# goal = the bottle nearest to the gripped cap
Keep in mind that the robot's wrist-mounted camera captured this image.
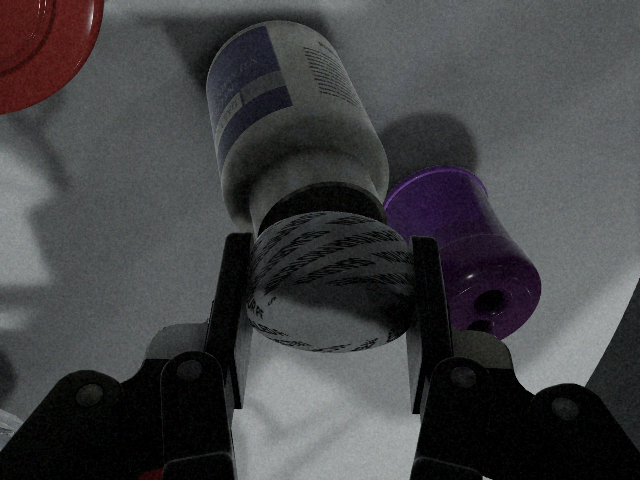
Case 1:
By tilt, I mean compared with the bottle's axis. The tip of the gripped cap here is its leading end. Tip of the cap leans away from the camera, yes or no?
No

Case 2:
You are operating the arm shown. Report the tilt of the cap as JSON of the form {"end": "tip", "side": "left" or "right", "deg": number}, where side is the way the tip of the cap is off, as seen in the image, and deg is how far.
{"end": "tip", "side": "right", "deg": 16}

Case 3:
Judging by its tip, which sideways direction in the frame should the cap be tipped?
Left

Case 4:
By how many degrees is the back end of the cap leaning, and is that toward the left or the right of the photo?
16°, toward the left.
